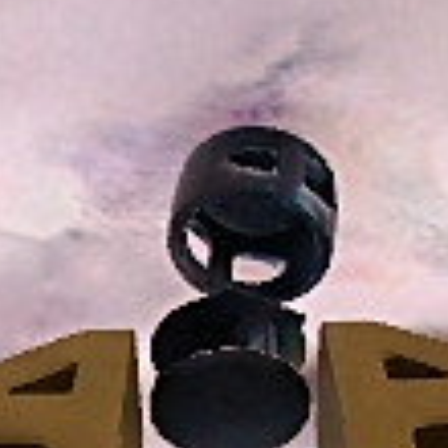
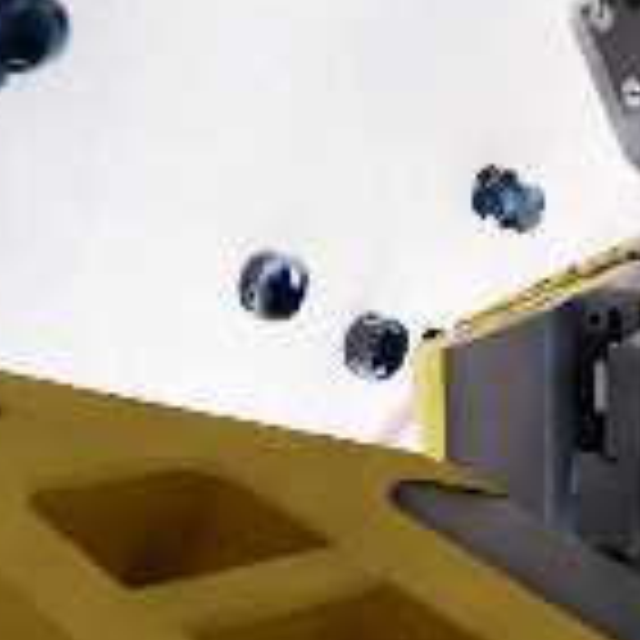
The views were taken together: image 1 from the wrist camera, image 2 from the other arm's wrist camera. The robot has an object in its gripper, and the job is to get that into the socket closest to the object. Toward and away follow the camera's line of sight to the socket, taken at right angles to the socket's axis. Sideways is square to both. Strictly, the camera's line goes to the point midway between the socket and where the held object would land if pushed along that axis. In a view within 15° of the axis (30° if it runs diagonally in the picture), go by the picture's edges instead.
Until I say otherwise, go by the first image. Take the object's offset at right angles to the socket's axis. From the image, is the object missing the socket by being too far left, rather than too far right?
Yes

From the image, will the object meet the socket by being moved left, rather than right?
No
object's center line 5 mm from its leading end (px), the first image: [229, 390]
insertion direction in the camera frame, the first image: [0.15, -0.51, 0.85]
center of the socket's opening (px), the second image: [388, 351]
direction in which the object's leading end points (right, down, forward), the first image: [0.02, -0.50, 0.86]
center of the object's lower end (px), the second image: [427, 353]
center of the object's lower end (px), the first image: [228, 346]

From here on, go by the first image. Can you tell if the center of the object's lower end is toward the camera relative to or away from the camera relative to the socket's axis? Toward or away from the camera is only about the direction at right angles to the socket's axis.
toward

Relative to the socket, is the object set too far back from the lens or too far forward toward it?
Too far forward toward the lens, 3.3 mm.
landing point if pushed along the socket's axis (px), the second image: [387, 339]
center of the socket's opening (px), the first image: [249, 252]

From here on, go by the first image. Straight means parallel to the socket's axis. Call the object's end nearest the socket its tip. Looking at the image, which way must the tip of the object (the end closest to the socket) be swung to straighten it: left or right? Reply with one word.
right
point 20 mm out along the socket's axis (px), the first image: [226, 413]
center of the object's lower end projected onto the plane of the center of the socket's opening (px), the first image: [245, 227]

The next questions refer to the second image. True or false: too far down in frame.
False

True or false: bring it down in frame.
True
